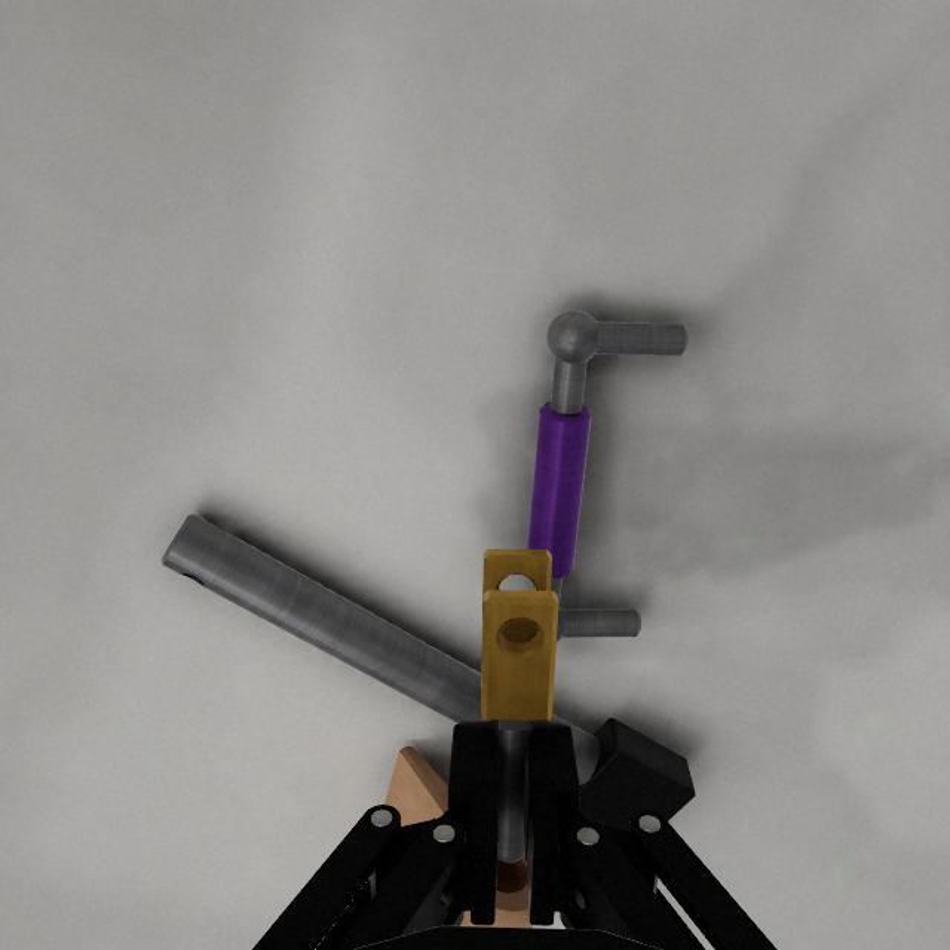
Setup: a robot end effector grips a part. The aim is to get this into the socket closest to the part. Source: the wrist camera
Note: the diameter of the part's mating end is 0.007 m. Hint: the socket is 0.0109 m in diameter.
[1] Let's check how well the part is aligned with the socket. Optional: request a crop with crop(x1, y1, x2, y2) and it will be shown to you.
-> crop(360, 660, 650, 950)
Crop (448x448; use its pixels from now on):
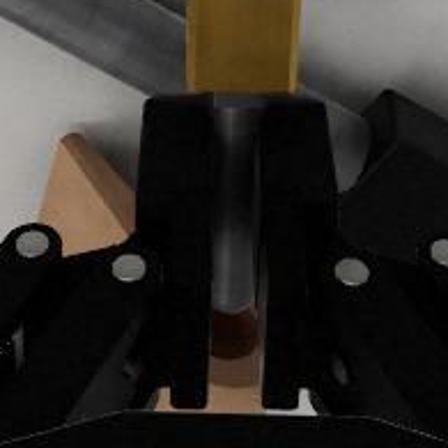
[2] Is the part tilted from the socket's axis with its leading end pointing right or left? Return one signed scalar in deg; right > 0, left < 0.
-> 14
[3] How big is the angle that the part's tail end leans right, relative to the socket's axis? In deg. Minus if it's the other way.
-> -14
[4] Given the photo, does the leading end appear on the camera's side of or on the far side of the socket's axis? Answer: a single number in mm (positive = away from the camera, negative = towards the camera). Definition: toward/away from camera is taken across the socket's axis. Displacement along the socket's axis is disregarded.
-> -10.2
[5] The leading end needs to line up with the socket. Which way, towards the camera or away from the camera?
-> away
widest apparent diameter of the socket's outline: 81 px
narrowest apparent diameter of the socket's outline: 62 px
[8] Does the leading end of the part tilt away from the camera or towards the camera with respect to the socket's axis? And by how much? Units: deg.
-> 0 deg
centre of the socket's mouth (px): [221, 325]
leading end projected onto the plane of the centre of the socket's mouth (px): [199, 382]
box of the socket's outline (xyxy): [182, 291, 260, 360]
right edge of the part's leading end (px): [251, 310]
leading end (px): [228, 304]
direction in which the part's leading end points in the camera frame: [-0.01, 0.92, 0.38]
